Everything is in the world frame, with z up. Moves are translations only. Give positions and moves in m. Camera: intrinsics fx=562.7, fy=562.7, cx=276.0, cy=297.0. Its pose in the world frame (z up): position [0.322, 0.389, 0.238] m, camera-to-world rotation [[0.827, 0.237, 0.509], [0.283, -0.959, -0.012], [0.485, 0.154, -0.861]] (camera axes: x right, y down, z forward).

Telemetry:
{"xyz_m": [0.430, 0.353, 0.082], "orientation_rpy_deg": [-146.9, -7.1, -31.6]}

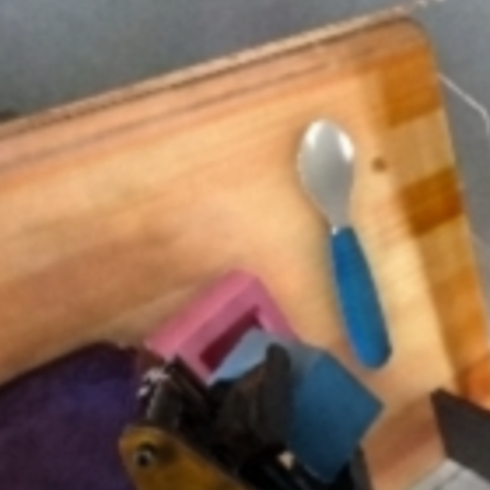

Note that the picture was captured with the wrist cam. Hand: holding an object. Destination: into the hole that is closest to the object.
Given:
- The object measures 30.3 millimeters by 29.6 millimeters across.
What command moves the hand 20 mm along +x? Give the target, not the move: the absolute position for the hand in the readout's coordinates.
[0.450, 0.353, 0.082]
